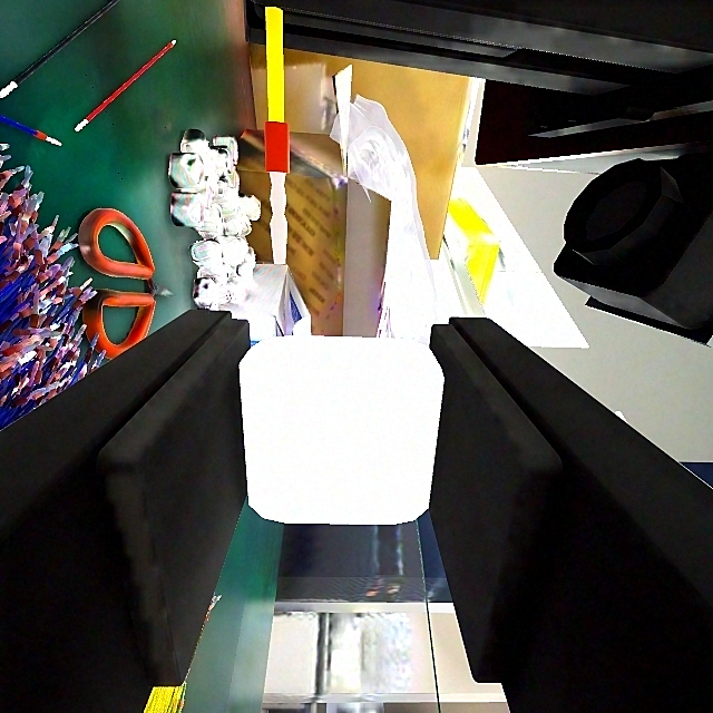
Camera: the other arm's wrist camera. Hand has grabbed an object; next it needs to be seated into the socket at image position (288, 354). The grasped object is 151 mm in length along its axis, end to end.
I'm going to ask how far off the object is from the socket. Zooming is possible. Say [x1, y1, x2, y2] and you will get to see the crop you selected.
[130, 80, 470, 420]
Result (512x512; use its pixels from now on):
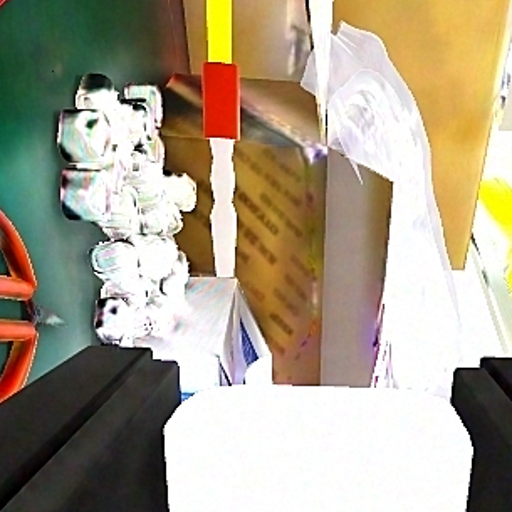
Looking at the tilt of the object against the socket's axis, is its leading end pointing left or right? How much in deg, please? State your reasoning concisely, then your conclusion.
Leading end at (225, 276)
10 mm back along its center line: (222, 163)
If it were straight, that would be at (221, 162)
The difference has a component of 1.0 px right
At about 11.37 px/mm, that's 1.0 / 11.37 = 0.1 mm
Its back end leans asin(0.1 / 10) = 1° that way, so its leading end points left
=> 1° left
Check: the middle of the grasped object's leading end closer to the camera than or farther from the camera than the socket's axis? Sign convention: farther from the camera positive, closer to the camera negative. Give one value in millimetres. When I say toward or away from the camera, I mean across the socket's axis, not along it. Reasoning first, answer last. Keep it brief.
Leading end at (225, 276), socket at (237, 412)
Gap along the axis ≈ 12.7 mm
Pushed straight in, it lands at (228, 401)
Its miss has a component of 11.3 px farther from the camera
Scale that way ≈ 3.39 px/mm
Offset = 11.3 / 3.39 = 3.3 mm
=> 3.3
